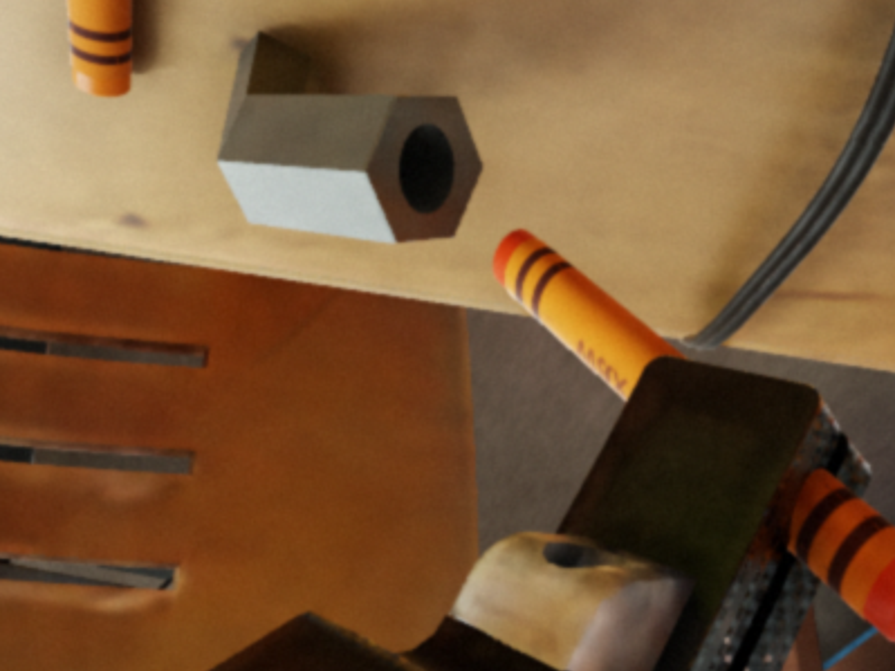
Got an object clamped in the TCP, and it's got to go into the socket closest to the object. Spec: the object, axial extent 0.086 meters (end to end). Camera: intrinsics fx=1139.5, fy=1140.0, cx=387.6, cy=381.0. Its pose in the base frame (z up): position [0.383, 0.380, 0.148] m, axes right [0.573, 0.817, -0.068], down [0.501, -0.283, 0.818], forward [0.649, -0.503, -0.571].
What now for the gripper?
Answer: Swing the object's back end 19.7 degrees up in the image and 13.6 degrees away from the camera, pivoting on its leading end. Shift the object 10 mm up in the image and 15 mm toward the camera. Then slide it straight in.
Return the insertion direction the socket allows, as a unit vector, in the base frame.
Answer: [0.00, -0.85, -0.52]
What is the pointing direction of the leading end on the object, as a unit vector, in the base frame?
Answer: [0.01, -0.57, -0.82]
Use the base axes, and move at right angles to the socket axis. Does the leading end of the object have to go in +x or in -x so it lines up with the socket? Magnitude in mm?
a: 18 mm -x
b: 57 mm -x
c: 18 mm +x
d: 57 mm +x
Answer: a
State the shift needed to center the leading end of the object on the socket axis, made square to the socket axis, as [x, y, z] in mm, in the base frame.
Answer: [-18.5, 0.4, -0.7]
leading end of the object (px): (511, 255)
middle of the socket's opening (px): (427, 169)
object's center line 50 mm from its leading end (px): (734, 446)
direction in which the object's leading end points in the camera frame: [-0.41, -0.51, 0.76]
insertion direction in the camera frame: [-0.66, -0.18, 0.73]
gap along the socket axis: 3 mm
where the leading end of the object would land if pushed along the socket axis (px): (494, 252)
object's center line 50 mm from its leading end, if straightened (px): (844, 301)
